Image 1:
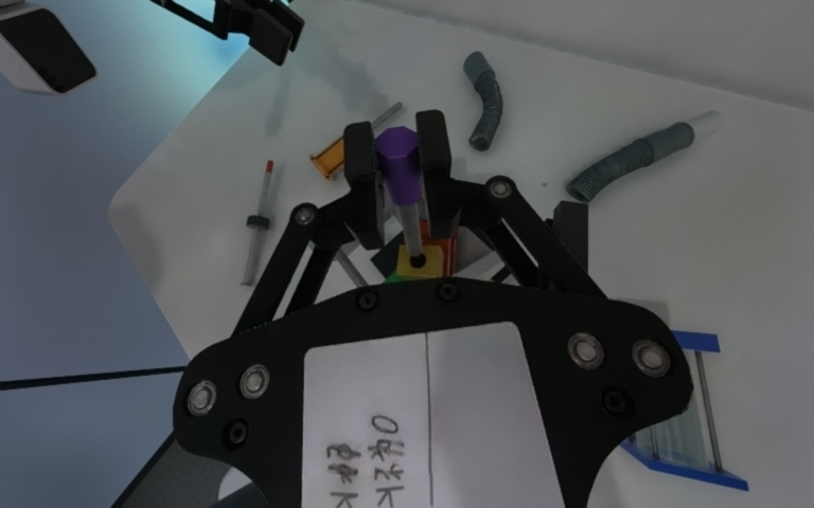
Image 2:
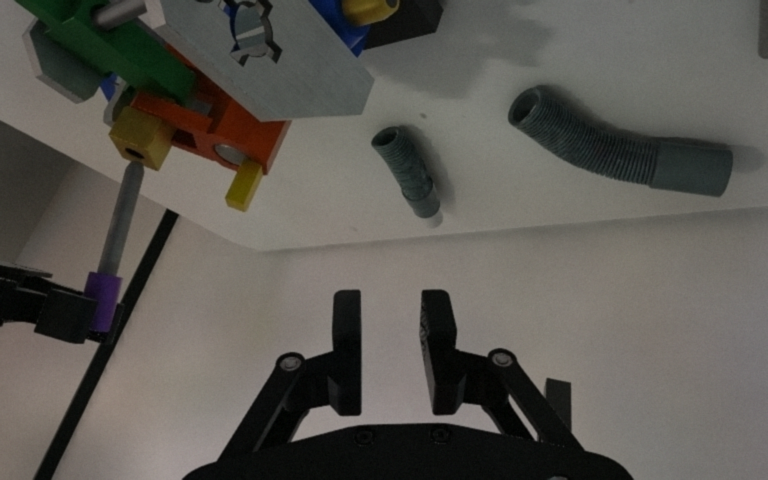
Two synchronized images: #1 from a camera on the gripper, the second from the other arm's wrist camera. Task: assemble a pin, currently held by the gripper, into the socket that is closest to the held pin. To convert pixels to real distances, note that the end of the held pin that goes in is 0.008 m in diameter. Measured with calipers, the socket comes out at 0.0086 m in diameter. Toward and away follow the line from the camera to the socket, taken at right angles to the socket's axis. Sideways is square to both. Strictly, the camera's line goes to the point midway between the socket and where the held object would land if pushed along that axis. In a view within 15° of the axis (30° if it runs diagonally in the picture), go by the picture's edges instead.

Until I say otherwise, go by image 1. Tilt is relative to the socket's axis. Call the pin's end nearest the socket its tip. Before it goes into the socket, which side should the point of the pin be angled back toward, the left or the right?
It should be angled back toward the right.
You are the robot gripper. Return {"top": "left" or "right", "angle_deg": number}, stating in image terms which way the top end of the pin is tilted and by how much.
{"top": "right", "angle_deg": 10}
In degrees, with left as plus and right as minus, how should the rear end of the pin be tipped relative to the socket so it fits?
+10°
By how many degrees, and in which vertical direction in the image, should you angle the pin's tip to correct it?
8° up
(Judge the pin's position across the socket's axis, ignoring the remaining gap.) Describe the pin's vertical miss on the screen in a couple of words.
Too far up
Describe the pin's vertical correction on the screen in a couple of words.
Move it down
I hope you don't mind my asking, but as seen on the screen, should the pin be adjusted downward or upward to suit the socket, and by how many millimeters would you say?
Downward, 3.5 mm
